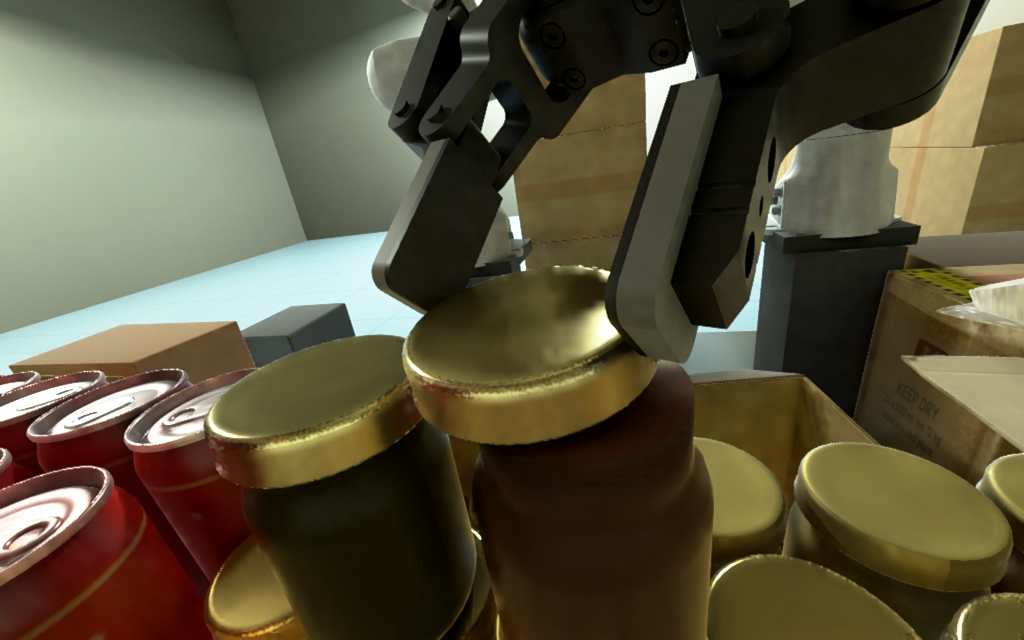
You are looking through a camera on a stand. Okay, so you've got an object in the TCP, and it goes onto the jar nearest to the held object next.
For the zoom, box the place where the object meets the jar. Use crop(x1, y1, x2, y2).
crop(300, 150, 790, 640)
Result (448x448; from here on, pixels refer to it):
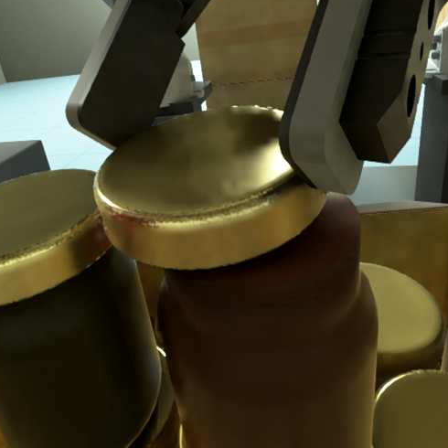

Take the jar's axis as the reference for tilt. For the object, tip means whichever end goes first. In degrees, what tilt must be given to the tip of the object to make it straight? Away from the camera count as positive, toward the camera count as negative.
-5°

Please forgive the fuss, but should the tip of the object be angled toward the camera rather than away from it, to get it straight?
Yes

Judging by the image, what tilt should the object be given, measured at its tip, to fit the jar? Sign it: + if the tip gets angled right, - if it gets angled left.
-4°

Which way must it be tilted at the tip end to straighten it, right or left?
left

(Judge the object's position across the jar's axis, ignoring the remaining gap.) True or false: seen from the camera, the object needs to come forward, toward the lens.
True

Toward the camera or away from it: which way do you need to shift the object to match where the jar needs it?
Toward

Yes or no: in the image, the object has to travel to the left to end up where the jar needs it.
No

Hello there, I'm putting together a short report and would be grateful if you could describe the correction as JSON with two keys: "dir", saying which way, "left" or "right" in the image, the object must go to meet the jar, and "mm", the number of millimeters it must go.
{"dir": "right", "mm": 8}

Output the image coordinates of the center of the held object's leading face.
(212, 188)

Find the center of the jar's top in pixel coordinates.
(252, 214)

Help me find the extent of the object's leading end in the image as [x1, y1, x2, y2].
[104, 137, 330, 271]

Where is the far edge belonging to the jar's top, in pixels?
(244, 172)

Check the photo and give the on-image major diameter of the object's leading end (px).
230

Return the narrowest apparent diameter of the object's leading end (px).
126

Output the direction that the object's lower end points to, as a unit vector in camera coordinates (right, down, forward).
[0.22, 0.87, 0.44]

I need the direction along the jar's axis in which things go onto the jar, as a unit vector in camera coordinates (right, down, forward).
[0.14, 0.92, 0.37]

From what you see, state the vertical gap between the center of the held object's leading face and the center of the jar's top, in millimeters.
5

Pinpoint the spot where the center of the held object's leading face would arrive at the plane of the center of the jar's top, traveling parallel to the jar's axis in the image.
(214, 205)

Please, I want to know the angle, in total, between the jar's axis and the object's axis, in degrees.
7
